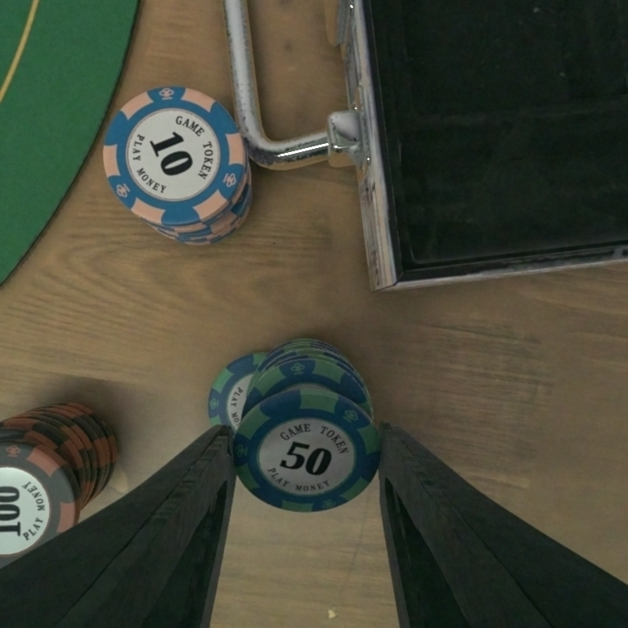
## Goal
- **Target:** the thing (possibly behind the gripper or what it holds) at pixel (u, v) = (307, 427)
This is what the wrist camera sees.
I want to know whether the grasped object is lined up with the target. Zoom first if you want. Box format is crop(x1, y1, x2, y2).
crop(140, 300, 460, 620)
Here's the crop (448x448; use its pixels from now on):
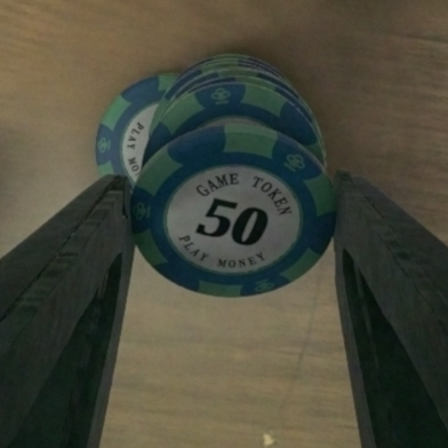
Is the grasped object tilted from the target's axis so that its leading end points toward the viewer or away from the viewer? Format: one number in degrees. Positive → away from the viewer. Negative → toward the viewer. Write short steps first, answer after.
If it were straight, the grasped object would be seen about 22° from end-on
It's seen about 42° from end-on
Its tail end leans 42 - 22 = 20° away from the viewer, so its leading end points toward the viewer
Answer: -20
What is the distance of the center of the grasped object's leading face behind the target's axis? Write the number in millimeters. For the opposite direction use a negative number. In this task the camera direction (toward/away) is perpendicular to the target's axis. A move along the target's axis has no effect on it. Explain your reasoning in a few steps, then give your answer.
Leading end at (233, 209), target at (233, 178)
Gap along the axis ≈ 7.2 mm
Pushed straight on, it lands at (233, 196)
Its miss has a component of 17.8 px away from the viewer
Scale that way ≈ 4.73 px/mm
Offset = 17.8 / 4.73 = 3.8 mm
Answer: 3.8
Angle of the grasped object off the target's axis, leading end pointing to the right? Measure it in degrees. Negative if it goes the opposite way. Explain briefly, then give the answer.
Leading end at (233, 209)
10 mm back along its center line: (233, 251)
If it were straight, that would be at (233, 233)
The difference has a component of 0.5 px to the left
At about 5.71 px/mm, that's 0.5 / 5.71 = 0.1 mm
Its tail end leans asin(0.1 / 10) = 1° that way, so its leading end points to the right
Answer: 1
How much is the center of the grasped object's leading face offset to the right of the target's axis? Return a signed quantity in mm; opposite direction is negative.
-0.1
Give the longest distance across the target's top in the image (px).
189 px
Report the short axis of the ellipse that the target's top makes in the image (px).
186 px
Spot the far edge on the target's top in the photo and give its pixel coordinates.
(234, 273)
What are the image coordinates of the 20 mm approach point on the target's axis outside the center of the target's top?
(234, 218)
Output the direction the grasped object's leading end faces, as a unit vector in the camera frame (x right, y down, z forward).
[-0.02, -0.34, 0.94]
